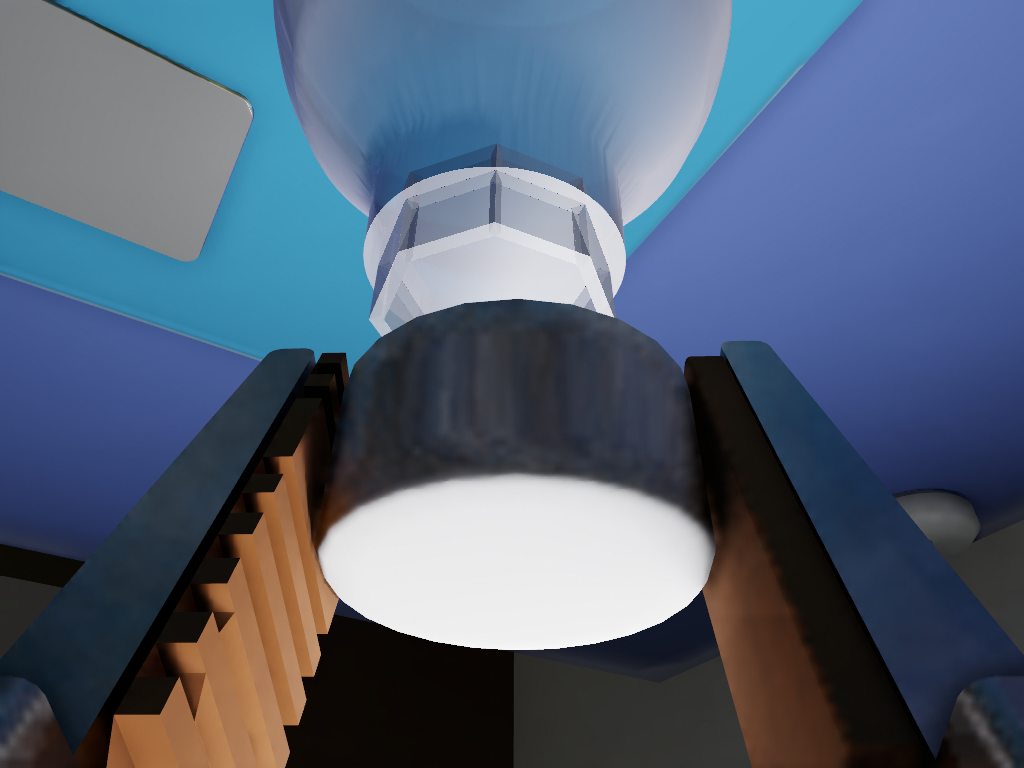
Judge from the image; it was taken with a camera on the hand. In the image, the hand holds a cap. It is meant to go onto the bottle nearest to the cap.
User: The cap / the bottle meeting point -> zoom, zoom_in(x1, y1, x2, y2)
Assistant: zoom_in(200, 130, 800, 730)
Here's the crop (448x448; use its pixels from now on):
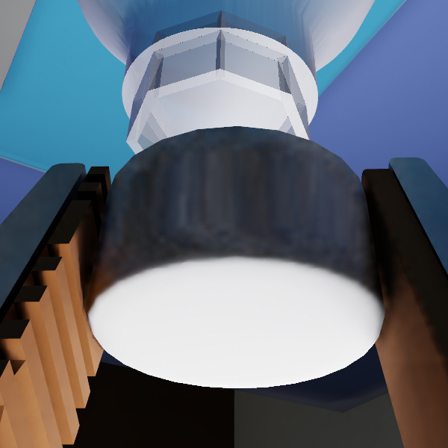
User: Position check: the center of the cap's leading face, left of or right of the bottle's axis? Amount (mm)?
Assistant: 2 mm right
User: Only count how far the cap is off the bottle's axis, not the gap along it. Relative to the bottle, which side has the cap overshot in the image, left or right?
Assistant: Right
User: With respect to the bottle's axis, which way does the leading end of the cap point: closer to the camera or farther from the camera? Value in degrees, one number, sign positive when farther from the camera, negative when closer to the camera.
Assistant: -0.5
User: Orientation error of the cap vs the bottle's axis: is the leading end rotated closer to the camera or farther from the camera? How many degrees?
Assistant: 0.5° closer
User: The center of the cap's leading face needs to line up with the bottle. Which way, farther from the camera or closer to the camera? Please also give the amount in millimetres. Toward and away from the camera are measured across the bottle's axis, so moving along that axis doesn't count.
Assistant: 2 mm farther
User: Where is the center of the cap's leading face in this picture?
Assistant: (236, 210)
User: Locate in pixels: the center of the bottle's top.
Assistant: (219, 144)
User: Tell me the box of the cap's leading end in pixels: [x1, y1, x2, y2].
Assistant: [108, 118, 365, 275]
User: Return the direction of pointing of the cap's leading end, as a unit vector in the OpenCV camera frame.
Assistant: [0.01, -0.78, 0.63]
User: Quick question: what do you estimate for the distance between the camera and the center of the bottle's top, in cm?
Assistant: 7.6 cm
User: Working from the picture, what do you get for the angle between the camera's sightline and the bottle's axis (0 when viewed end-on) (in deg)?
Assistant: 46.1
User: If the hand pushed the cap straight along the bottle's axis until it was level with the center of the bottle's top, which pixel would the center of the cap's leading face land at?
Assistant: (236, 135)
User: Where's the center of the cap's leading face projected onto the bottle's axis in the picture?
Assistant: (217, 218)
